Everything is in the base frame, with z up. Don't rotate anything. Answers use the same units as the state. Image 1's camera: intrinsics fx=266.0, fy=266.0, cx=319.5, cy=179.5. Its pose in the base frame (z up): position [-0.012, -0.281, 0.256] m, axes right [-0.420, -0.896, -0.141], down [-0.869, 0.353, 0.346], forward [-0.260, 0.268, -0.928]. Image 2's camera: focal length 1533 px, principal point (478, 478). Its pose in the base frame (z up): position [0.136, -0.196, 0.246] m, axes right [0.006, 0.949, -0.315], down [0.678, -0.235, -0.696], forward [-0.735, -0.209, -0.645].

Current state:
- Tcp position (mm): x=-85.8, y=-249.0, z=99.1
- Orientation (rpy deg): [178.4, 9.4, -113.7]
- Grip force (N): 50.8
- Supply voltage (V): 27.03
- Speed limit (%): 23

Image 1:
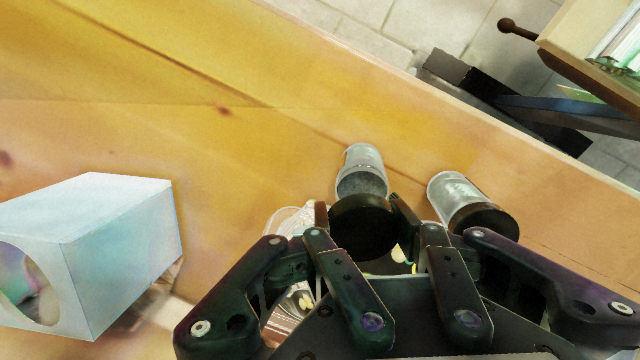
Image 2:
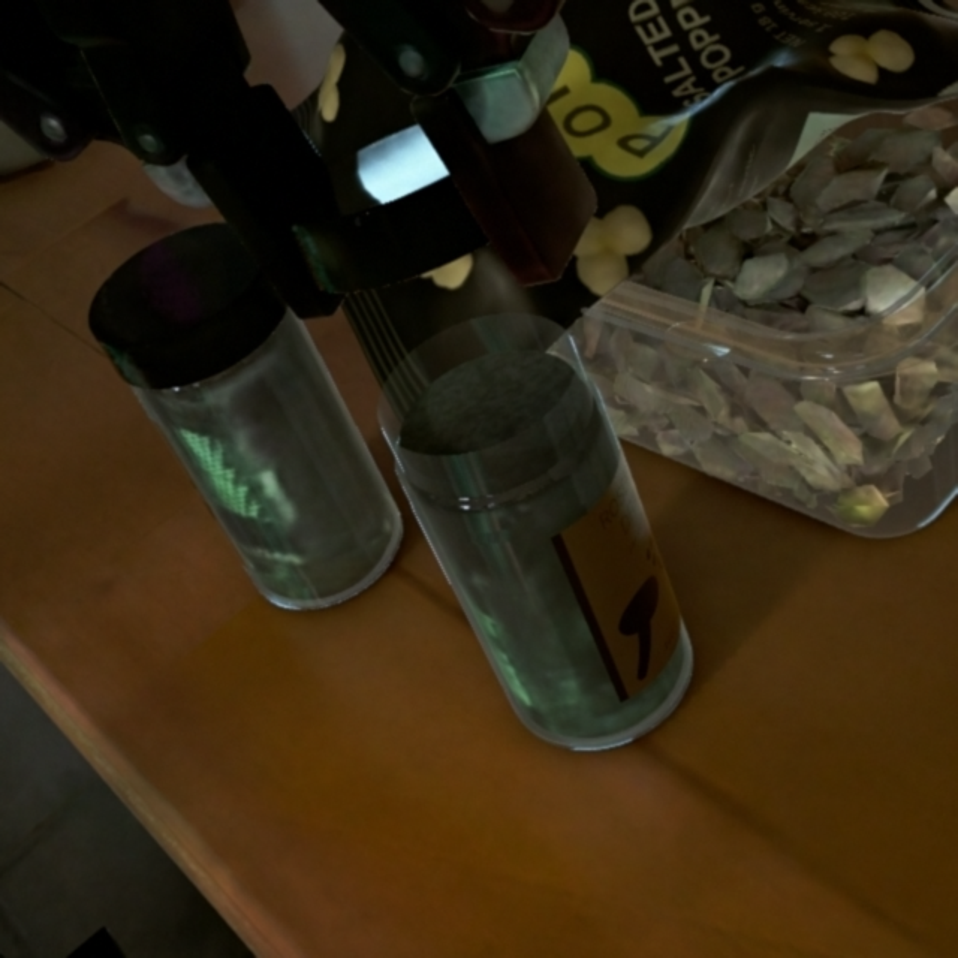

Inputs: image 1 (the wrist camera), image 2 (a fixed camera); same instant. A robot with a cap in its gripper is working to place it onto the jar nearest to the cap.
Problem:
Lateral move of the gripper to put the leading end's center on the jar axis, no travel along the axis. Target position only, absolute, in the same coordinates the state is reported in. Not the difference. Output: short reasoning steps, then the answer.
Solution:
Now at x=-85.8, y=-249.0, z=99.1
Move by x=2.6, y=-2.6, z=0.0
x: -85.8 + 2.6 = -83.2
y: -249.0 - 2.6 = -251.6
z: 99.1 + 0.0 = 99.1
So: x=-83.2, y=-251.6, z=99.1
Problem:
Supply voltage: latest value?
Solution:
27.03 V
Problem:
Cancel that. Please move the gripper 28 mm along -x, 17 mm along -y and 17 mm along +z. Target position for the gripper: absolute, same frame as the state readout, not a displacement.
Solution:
x=-113.8, y=-266.0, z=116.1
